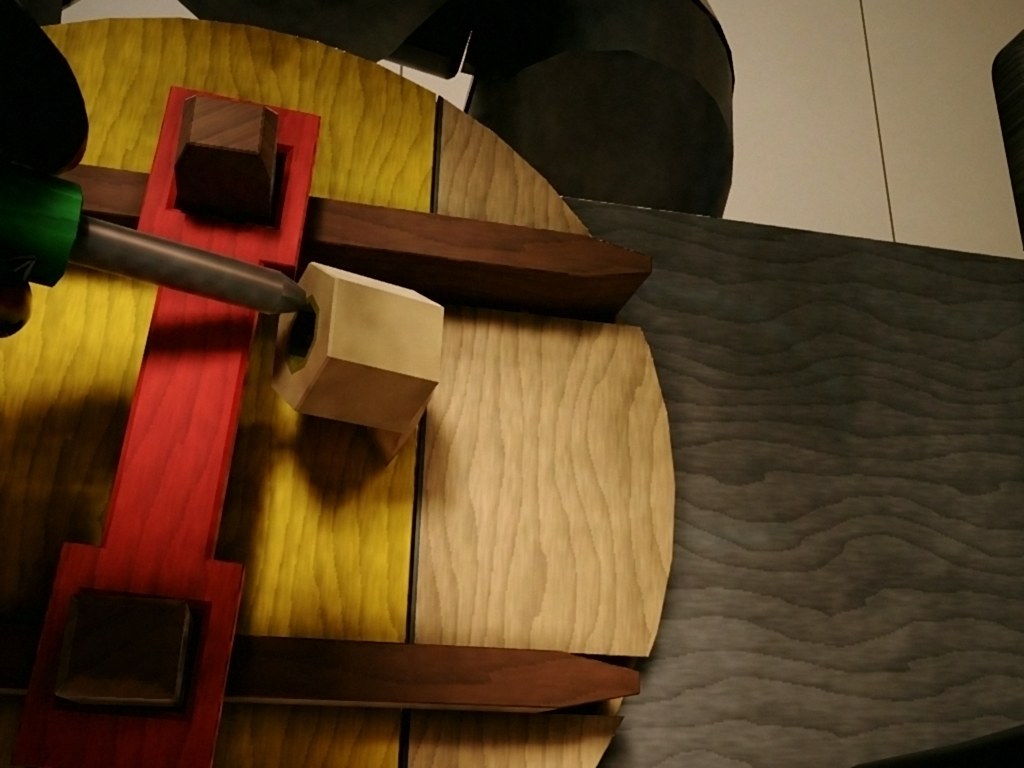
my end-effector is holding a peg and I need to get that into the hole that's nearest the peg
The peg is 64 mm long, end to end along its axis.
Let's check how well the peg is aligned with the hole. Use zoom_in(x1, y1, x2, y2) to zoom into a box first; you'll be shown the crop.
zoom_in(150, 190, 390, 430)
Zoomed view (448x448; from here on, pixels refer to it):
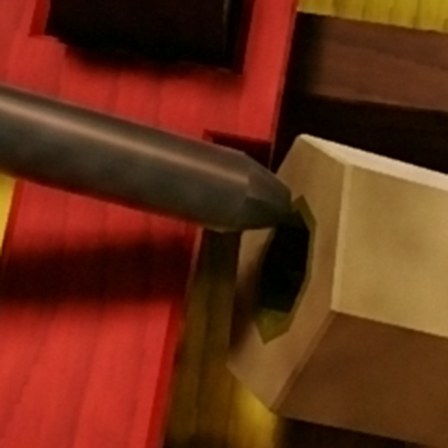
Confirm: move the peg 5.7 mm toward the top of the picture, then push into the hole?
Not yet. That move goes the wrong way. Shift the peg 5.7 mm toward the bottom of the picture. Then guide it straight in.
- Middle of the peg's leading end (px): [283, 206]
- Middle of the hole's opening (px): [283, 269]
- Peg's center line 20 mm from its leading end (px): [70, 147]
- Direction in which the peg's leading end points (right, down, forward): [0.81, 0.21, 0.55]
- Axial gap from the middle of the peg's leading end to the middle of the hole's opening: 1.7 mm
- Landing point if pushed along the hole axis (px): [300, 210]
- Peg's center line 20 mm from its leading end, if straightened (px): [68, 150]
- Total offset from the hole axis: 5.8 mm
